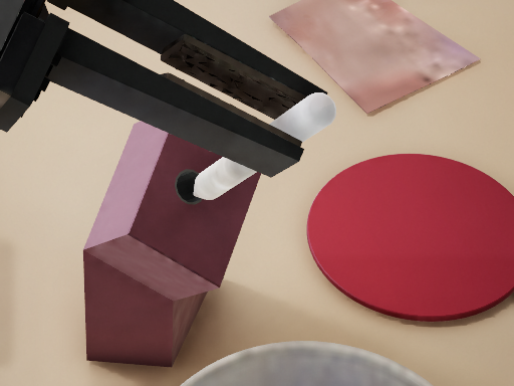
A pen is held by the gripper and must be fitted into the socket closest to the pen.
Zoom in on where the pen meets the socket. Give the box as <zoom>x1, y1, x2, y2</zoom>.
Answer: <zoom>140, 130, 280, 270</zoom>
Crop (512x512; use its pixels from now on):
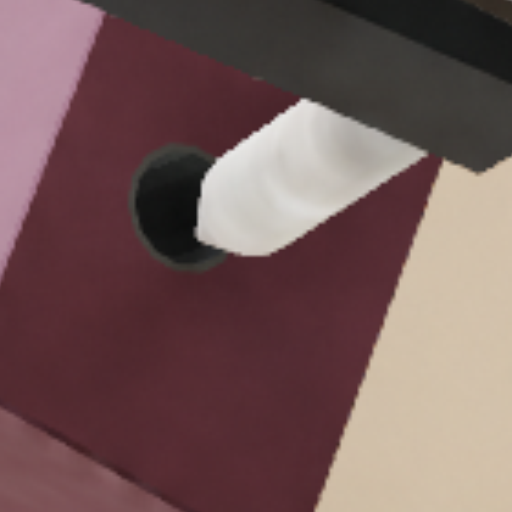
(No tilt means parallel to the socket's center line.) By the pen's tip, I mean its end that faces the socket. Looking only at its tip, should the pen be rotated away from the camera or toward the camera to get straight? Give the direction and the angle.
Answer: Toward the camera, 15°
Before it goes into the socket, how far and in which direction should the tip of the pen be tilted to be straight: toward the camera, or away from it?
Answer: 15° toward the camera
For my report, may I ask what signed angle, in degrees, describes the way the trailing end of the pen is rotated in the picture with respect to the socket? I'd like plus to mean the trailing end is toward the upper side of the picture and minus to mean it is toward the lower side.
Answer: +5°
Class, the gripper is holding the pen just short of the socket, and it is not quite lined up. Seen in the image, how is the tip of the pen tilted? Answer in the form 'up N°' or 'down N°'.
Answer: down 5°
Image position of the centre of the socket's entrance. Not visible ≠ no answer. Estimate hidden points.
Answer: (185, 208)
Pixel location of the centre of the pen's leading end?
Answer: (202, 235)
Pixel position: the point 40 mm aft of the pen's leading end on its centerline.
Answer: (322, 154)
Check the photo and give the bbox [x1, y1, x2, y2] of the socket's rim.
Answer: [135, 151, 234, 264]
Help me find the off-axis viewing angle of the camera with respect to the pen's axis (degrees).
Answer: 19 degrees
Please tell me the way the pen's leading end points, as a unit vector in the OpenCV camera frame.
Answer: [-0.30, 0.19, 0.93]
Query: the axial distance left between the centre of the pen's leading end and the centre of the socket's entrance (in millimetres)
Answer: 0.9 mm
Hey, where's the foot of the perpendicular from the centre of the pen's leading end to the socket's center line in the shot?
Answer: (189, 206)
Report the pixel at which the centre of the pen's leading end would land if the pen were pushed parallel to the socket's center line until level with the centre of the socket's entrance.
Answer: (198, 237)
